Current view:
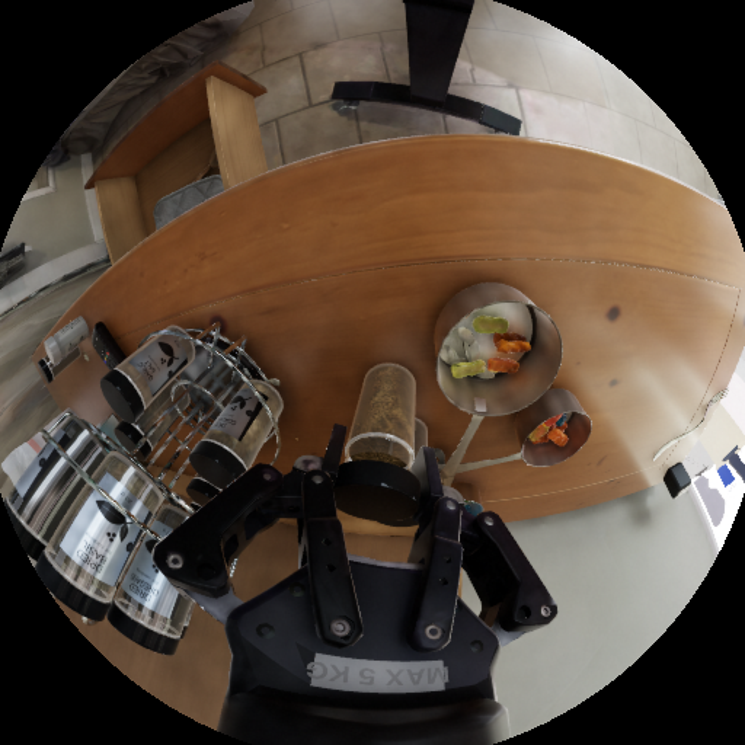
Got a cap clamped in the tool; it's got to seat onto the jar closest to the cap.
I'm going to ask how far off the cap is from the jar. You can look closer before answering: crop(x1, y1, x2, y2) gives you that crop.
crop(260, 340, 470, 550)
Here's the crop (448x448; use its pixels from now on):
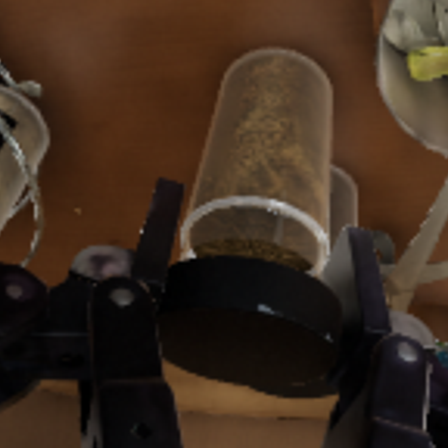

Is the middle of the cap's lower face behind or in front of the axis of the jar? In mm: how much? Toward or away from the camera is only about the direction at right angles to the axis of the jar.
15.9 mm in front

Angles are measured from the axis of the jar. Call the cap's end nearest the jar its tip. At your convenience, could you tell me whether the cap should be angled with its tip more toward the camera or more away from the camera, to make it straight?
Away

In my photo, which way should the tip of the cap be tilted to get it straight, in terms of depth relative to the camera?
Away from the camera

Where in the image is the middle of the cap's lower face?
(246, 306)

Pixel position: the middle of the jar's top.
(253, 252)

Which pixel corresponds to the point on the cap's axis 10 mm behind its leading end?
(240, 343)

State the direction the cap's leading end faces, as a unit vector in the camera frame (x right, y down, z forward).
[0.15, -0.61, 0.77]

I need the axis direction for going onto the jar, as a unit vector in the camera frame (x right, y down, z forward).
[0.13, -0.56, 0.82]

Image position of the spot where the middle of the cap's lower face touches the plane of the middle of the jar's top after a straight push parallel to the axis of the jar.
(260, 217)

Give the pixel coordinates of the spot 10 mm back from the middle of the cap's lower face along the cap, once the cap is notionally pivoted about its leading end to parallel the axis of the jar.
(241, 342)
